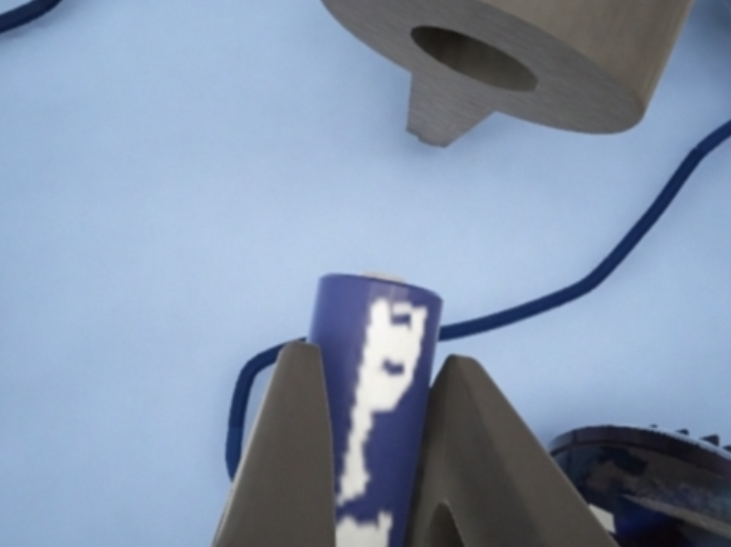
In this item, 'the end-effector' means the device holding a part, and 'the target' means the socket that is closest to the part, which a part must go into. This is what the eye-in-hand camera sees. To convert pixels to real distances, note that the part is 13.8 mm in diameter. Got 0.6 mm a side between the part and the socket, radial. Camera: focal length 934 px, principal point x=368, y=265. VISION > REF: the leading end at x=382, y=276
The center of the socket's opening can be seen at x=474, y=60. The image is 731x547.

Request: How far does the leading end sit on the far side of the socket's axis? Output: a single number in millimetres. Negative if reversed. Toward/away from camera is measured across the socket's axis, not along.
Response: 1.0
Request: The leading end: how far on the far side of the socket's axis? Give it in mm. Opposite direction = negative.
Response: 1.0
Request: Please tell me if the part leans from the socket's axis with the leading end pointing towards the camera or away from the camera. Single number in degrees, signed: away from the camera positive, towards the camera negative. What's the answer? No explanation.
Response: 6
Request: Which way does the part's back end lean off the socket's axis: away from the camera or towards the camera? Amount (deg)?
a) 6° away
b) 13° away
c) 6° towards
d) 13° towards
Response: c
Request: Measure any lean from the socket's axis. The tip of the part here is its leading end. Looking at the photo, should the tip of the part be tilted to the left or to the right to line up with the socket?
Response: To the right.
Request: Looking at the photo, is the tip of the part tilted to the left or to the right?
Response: To the left.
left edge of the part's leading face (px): x=319, y=265
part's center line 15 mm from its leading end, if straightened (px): x=326, y=402
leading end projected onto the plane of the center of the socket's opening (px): x=476, y=63
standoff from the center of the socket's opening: 25.5 mm
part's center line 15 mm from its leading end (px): x=359, y=413
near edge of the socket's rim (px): x=482, y=41
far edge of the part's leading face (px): x=381, y=283
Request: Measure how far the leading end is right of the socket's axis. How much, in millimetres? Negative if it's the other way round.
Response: 0.4
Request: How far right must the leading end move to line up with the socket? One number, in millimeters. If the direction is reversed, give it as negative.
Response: -0.4
